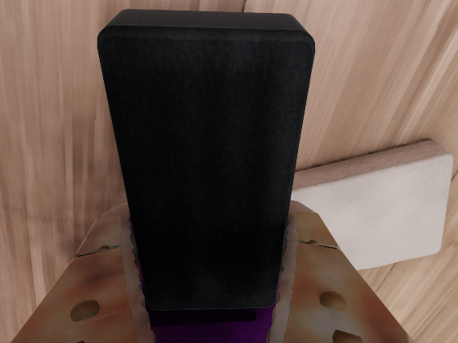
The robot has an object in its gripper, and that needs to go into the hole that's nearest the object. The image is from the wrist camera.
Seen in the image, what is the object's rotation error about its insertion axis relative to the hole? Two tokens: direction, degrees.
clockwise 2
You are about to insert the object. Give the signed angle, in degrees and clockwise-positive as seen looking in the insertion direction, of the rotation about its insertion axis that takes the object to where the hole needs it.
-2°
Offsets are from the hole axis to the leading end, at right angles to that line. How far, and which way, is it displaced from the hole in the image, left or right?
10 mm right
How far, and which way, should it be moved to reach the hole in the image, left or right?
10 mm left
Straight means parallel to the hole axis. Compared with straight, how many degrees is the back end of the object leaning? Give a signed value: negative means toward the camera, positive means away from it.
-3°
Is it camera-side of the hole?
No.
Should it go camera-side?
Yes.
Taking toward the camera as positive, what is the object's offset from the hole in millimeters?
-2 mm
